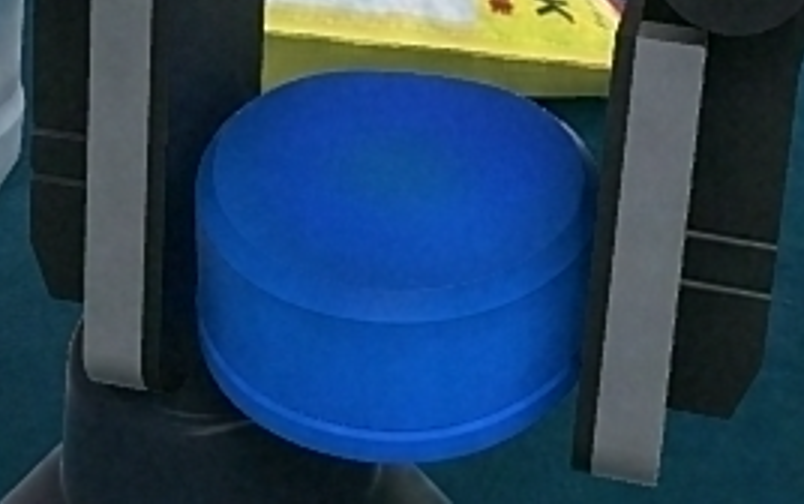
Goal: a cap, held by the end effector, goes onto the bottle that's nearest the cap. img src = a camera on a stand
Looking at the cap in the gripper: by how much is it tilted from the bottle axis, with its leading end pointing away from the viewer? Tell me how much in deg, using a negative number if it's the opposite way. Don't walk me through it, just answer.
+7.7
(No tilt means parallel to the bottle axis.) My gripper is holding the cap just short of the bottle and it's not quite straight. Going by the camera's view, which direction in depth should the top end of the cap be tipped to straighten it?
Away from the camera
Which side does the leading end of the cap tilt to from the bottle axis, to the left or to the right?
Right
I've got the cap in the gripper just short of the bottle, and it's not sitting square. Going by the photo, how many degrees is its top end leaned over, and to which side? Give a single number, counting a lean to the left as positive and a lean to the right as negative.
2.8°
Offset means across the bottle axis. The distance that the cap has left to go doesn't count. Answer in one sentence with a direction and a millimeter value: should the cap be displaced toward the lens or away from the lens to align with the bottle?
It should be displaced 5.9 mm away from the lens.
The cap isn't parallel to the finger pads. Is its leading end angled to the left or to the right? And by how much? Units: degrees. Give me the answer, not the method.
0.5° left
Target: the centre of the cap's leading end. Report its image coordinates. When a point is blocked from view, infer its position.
x=400, y=305
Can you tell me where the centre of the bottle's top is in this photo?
x=228, y=325
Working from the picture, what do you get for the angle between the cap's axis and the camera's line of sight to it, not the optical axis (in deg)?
48.3
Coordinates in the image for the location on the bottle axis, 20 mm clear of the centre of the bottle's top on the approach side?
x=235, y=123
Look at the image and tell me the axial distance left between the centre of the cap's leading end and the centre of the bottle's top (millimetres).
6.2
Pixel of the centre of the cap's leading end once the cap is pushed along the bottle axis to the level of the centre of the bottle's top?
x=395, y=368
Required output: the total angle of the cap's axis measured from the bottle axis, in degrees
8.2
